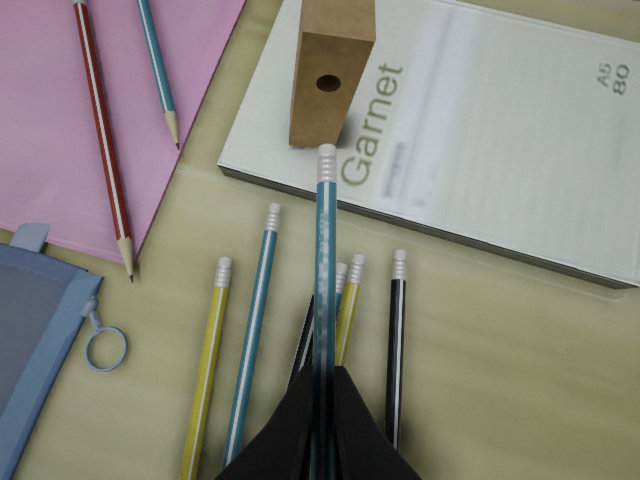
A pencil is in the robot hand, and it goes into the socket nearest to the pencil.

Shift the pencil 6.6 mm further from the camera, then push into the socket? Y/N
No. That move goes the wrong way. Shift the pencil 6.6 mm nearer to the camera. Then push it straight in.
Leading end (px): (327, 146)
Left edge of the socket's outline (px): (316, 83)
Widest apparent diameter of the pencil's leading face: 18 px
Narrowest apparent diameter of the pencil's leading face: 9 px
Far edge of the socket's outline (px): (328, 91)
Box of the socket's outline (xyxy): [316, 74, 340, 91]
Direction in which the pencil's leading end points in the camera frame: [0.02, -0.97, 0.24]
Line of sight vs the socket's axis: 51 degrees
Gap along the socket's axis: 21.8 mm
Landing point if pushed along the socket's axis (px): (328, 95)
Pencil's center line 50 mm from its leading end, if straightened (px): (325, 282)
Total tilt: 0 degrees
